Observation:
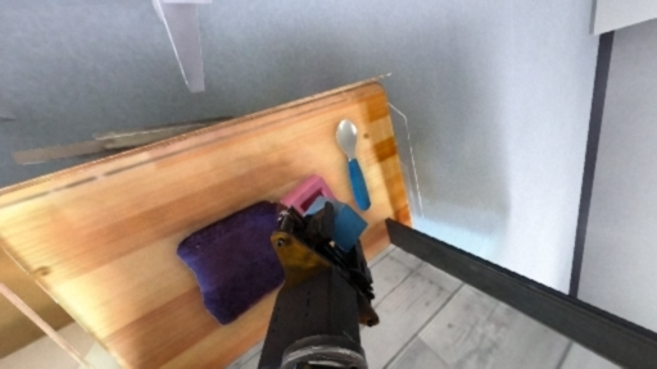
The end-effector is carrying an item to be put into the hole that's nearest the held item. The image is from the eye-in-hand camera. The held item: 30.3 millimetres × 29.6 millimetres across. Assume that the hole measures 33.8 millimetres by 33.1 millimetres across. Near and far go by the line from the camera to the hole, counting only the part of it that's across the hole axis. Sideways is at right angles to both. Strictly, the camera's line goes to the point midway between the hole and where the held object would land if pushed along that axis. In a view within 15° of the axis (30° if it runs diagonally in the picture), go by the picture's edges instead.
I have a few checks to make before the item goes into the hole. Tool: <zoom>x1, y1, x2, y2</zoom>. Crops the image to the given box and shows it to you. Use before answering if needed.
<zoom>270, 130, 400, 260</zoom>
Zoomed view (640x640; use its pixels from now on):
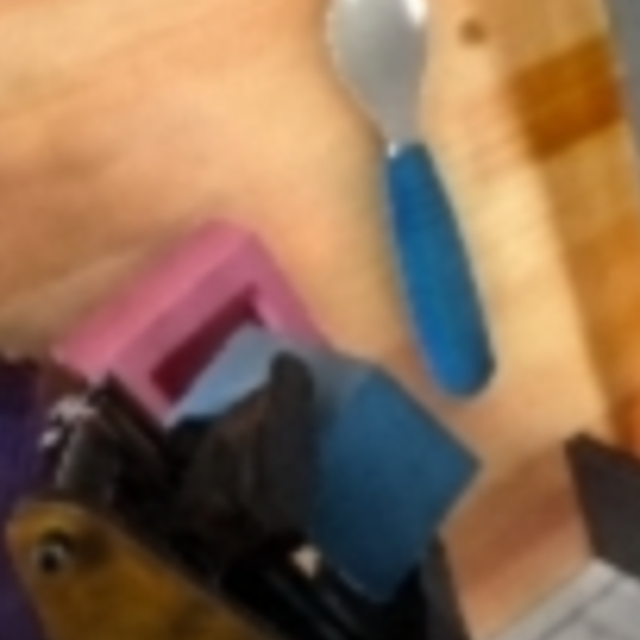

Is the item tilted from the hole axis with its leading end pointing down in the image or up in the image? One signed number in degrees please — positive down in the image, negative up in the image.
+1

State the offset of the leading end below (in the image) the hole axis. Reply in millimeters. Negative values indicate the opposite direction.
+6.2

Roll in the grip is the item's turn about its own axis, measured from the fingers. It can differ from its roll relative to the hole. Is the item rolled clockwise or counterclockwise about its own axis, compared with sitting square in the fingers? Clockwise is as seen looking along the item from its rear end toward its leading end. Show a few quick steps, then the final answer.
Across its leading end, its midline runs from (205, 469) to (290, 360)
Square in the fingers, that would run from (200, 465) to (295, 365)
So it's rolled about 6° counterclockwise
Answer: counterclockwise

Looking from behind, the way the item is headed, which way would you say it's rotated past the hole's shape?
Counterclockwise.

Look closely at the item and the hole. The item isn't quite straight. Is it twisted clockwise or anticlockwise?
anticlockwise

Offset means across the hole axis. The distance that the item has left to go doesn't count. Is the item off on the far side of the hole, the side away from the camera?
No

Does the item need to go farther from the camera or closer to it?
Farther from the camera, by 5.5 mm.

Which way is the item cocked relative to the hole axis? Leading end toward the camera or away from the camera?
away

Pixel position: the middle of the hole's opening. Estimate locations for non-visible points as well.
(237, 376)

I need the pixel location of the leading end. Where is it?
(248, 414)

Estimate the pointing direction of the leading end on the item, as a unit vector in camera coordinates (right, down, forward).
[-0.40, -0.07, 0.91]

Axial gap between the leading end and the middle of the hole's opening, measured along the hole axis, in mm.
Can't tell exactly at this size: roughly 0 to 26 mm. A closer look would settle it.

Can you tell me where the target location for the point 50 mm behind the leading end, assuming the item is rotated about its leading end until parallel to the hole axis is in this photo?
(376, 492)

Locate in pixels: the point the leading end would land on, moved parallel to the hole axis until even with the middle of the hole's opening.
(206, 388)
